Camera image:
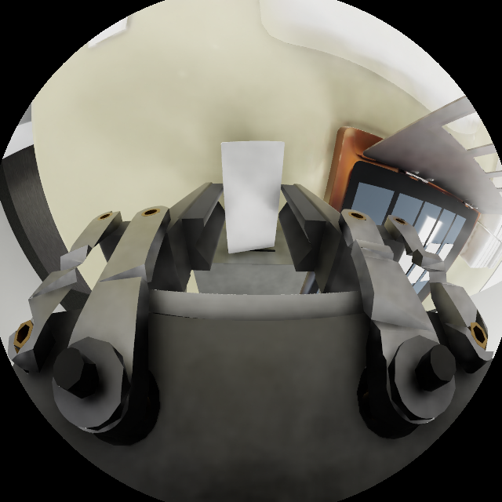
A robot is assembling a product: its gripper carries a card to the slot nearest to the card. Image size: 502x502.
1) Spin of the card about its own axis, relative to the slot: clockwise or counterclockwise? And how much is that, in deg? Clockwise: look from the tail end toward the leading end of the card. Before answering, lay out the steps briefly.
Across its leading end, its midline runs from [228, 253] to [273, 246]
Matched to the slot, that would run from [228, 249] to [275, 249]
So it's rolled about 14° counterclockwise
Final answer: 14 degrees counterclockwise
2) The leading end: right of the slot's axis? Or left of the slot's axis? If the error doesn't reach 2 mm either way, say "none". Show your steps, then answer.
Leading end at [251, 249], slot at [251, 250]
Gap along the axis ≈ 1.9 mm
Pushed straight in, it lands at [251, 251]
Its miss has a component of 0.2 px right
Scale that way ≈ 1.37 px/mm
Offset = 0.2 / 1.37 = 0.1 mm
Final answer: none
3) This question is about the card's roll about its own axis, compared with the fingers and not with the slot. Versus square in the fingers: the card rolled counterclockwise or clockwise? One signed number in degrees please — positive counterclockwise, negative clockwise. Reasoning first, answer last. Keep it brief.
Across its leading end, its midline runs from [228, 253] to [273, 246]
Square in the fingers, that would run from [228, 249] to [275, 249]
So it's rolled about 14° counterclockwise
Final answer: 14
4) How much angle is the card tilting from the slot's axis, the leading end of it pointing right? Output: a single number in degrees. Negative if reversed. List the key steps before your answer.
Leading end at [251, 249]
50 mm back along its center line: [253, 183]
If it were straight, that would be at [255, 182]
The difference has a component of 2.2 px left
At about 1.75 px/mm, that's 2.2 / 1.75 = 1.3 mm
Its tail end leans asin(1.3 / 50) = 1° that way, so its leading end points right
Final answer: 1
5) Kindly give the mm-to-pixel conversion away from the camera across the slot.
0.9
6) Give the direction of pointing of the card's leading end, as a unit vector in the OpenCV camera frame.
[-0.01, 0.75, 0.66]
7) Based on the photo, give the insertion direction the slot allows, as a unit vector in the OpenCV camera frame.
[-0.04, 0.77, 0.63]
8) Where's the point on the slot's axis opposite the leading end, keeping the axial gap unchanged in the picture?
[251, 248]
